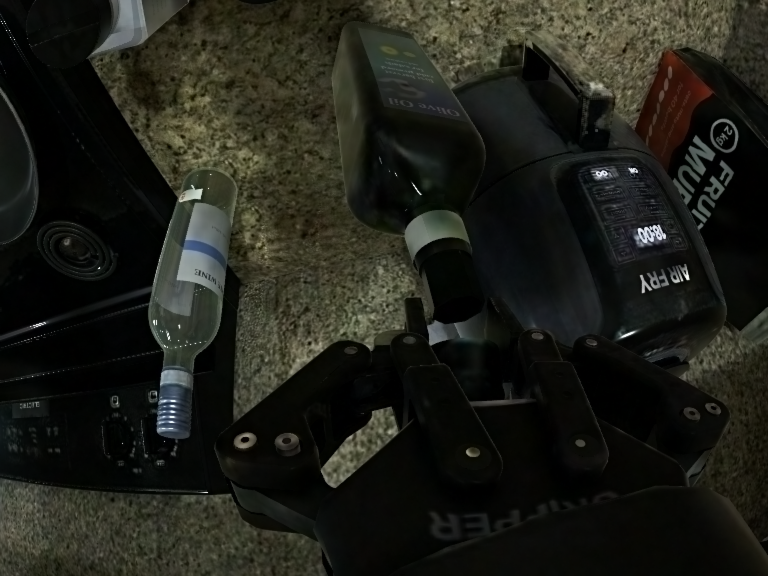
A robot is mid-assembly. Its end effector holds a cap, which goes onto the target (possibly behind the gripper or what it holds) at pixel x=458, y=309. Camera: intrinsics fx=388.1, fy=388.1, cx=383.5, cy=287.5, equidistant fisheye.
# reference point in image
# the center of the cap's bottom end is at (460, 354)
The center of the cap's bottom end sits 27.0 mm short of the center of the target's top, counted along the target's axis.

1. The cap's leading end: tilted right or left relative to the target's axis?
Right

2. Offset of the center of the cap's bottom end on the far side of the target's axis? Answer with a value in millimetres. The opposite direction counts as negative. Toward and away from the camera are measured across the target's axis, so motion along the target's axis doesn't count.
-13.4

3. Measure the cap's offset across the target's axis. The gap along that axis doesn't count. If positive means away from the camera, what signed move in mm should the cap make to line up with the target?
+13.4 mm

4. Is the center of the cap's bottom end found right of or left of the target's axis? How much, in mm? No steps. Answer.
4.5 mm left

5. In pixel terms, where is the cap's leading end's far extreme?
(464, 367)

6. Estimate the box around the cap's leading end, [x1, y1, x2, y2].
[421, 337, 498, 368]

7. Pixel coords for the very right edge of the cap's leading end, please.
(499, 348)

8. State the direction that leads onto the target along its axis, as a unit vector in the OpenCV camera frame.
[-0.15, -0.81, 0.57]

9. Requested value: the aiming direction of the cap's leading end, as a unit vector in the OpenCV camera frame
[0.01, -0.84, 0.55]

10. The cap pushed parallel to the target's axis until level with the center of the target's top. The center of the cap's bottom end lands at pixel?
(445, 298)
